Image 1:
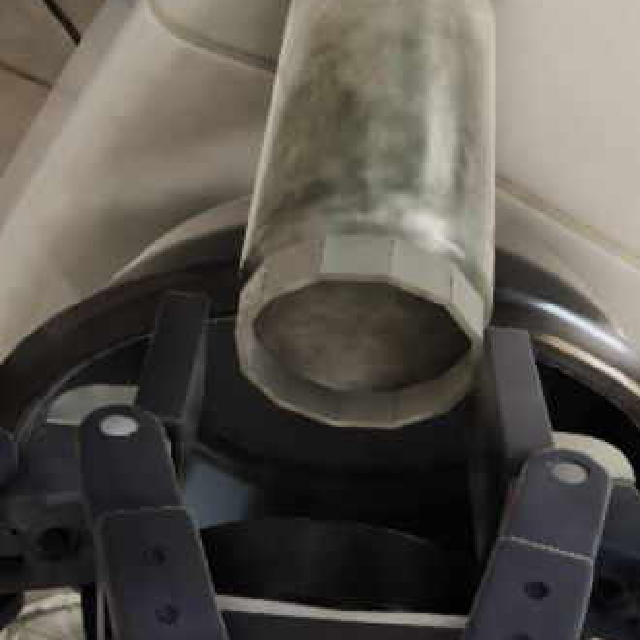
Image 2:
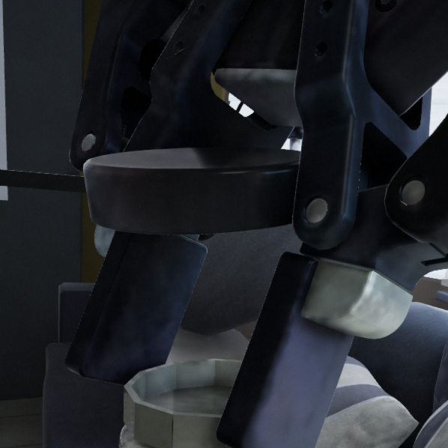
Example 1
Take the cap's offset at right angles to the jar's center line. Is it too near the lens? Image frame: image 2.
Yes
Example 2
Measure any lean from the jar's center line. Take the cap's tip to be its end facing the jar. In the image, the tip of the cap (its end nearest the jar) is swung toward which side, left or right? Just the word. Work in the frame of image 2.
right
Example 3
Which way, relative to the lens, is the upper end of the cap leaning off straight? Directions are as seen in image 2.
Toward the lens
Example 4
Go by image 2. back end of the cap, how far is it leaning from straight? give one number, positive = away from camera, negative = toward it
-6°
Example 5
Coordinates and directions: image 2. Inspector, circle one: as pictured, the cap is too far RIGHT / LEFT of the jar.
Left
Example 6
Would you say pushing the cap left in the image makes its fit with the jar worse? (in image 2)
Yes
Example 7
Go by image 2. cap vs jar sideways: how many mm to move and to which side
3.2 mm, right
